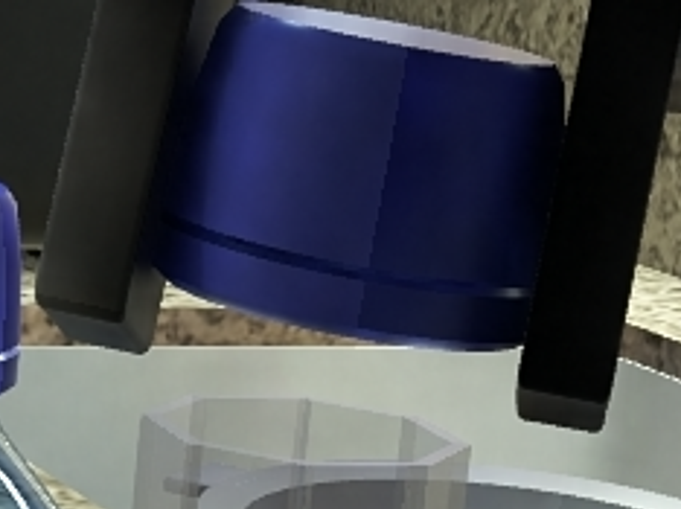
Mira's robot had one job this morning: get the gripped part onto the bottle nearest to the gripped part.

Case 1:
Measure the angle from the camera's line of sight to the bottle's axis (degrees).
78 deg

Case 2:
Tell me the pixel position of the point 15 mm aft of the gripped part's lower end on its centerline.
(379, 117)

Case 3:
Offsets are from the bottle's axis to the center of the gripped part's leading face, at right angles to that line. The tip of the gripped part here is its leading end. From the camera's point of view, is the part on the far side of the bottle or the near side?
The far side

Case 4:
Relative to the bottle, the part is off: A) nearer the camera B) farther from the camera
B

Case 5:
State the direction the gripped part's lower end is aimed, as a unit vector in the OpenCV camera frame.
[-0.18, 0.94, 0.28]

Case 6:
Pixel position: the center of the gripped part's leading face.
(343, 306)

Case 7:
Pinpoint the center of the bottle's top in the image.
(306, 428)

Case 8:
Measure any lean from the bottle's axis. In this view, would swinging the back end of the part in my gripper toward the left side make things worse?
No

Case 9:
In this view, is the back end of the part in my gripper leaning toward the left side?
No

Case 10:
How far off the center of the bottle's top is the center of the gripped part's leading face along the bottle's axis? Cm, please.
0.96 cm

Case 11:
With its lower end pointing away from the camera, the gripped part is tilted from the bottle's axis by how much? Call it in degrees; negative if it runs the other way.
-1

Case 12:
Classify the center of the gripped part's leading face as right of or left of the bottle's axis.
right

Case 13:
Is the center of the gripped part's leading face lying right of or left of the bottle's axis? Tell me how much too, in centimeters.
right, 0.19 cm

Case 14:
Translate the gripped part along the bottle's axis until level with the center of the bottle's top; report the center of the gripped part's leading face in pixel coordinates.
(330, 424)

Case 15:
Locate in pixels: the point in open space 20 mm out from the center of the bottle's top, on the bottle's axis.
(332, 176)
